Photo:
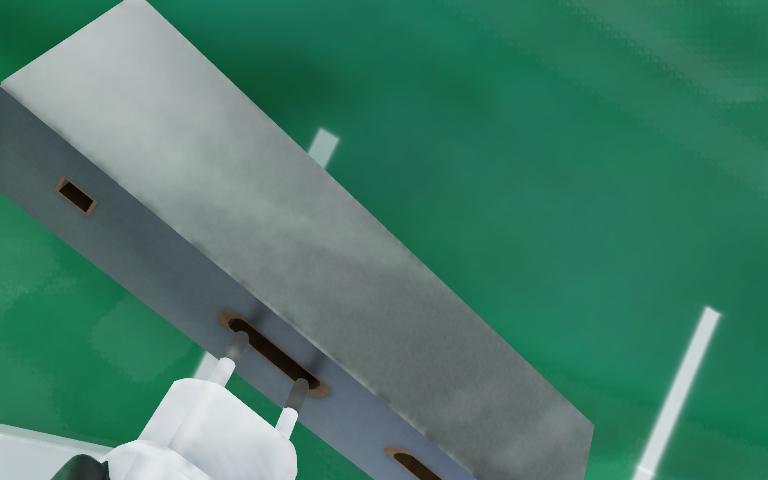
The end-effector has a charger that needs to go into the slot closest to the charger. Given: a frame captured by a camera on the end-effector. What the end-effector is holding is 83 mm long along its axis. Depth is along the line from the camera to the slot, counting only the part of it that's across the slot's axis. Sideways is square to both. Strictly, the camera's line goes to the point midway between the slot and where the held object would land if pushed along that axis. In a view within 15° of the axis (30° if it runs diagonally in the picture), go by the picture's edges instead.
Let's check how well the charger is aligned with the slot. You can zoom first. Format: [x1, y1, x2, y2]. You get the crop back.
[130, 230, 380, 480]
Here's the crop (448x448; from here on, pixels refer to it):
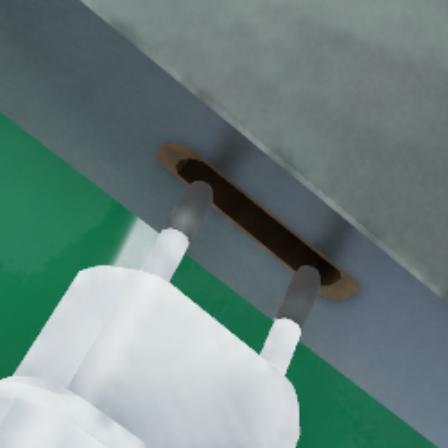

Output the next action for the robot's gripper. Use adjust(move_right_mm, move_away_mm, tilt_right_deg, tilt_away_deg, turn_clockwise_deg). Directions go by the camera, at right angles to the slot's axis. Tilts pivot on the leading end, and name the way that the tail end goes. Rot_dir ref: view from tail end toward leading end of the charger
adjust(-0.1, -0.3, -5, 16, 0)
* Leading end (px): (258, 228)
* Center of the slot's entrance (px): (260, 224)
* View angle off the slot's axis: 67 degrees
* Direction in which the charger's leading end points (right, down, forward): [0.20, -0.57, 0.80]
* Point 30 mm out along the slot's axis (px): (126, 437)
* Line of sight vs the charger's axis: 51 degrees
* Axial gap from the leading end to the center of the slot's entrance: 0.6 mm
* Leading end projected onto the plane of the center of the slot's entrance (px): (260, 225)
